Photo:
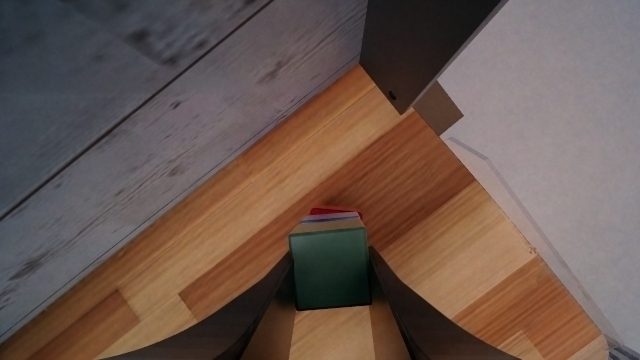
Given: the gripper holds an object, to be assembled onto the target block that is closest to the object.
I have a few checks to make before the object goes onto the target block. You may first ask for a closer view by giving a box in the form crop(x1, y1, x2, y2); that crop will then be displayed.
crop(260, 190, 380, 310)
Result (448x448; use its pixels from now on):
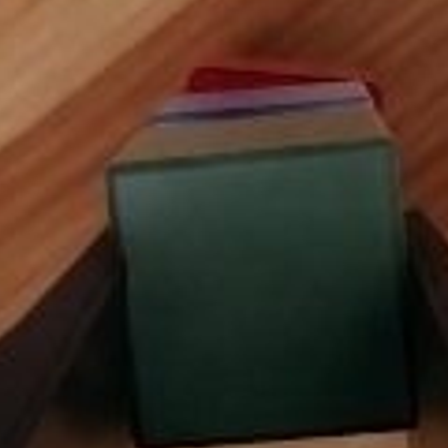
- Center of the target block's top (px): [269, 221]
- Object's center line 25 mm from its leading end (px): [264, 288]
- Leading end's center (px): [268, 234]
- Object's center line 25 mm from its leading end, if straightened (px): [261, 284]
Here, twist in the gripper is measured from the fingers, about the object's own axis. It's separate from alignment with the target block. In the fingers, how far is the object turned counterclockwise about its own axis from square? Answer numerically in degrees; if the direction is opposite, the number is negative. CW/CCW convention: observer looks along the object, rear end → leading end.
6
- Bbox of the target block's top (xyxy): [145, 97, 394, 344]
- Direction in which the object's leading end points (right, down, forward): [0.05, 0.00, 1.00]
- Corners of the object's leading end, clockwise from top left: [137, 127], [376, 103], [401, 343], [162, 364]
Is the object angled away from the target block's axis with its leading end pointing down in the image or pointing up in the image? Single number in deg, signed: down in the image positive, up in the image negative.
-1
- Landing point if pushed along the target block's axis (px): [270, 222]
